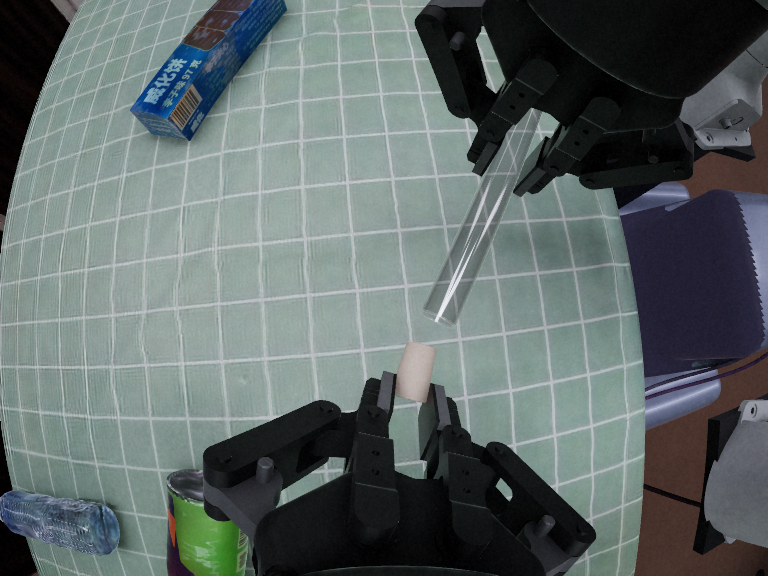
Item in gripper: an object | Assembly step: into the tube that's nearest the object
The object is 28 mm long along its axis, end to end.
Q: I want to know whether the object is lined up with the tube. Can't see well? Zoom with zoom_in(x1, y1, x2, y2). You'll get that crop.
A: zoom_in(350, 290, 490, 430)
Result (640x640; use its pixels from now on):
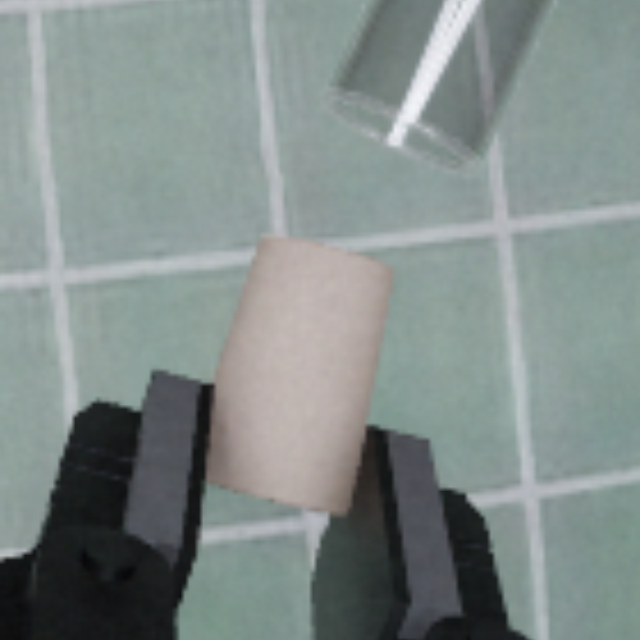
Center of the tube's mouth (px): [397, 138]
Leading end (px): [328, 251]
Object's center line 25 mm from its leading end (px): [270, 471]
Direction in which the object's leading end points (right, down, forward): [0.26, -0.94, 0.22]
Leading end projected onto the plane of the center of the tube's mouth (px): [383, 137]
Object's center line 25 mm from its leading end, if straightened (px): [228, 455]

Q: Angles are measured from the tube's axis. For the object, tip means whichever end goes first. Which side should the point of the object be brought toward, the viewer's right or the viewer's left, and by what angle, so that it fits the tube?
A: The viewer's right, 11°

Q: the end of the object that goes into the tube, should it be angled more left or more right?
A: right

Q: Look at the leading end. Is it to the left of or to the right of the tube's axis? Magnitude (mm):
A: Left, 1.5 mm

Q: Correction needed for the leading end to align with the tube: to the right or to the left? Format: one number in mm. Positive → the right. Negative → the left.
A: 1.5

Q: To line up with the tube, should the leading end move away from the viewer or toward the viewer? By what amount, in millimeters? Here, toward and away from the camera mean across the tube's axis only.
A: Unclear from this view: somewhere between 11.0 mm toward and 2.0 mm away. I'd look again from closer, or from another side.
